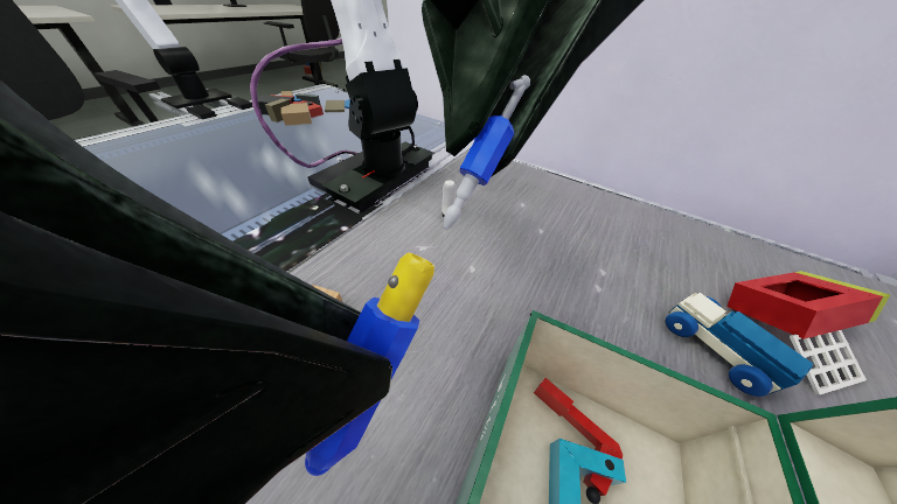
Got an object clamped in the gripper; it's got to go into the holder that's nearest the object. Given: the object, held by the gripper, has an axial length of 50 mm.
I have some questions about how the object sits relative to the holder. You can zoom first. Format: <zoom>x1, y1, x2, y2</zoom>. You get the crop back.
<zoom>370, 140, 550, 320</zoom>
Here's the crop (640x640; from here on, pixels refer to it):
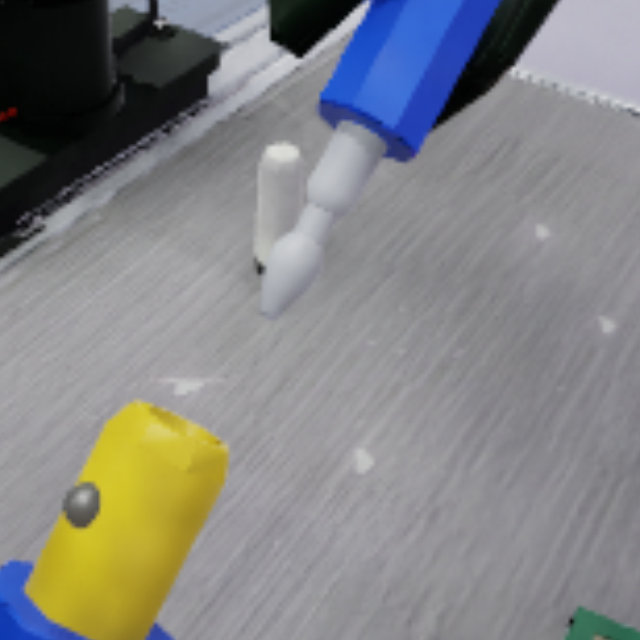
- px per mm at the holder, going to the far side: 1.2
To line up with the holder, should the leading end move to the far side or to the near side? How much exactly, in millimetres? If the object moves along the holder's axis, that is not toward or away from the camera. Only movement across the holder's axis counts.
Can't tell exactly from this view: somewhere between 9.0 mm to the near side and 6.0 mm to the far side. A closer look or another angle would help.
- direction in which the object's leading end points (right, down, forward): [-0.47, 0.88, 0.02]
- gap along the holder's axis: 11.4 mm
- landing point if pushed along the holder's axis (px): (203, 440)
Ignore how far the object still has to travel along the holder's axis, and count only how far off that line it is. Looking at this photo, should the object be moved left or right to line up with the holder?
It should be moved left.
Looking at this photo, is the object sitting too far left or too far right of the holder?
It's sitting too far right.
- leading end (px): (266, 317)
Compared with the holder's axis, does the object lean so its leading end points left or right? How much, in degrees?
left, 1 degree
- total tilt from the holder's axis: 1 degree
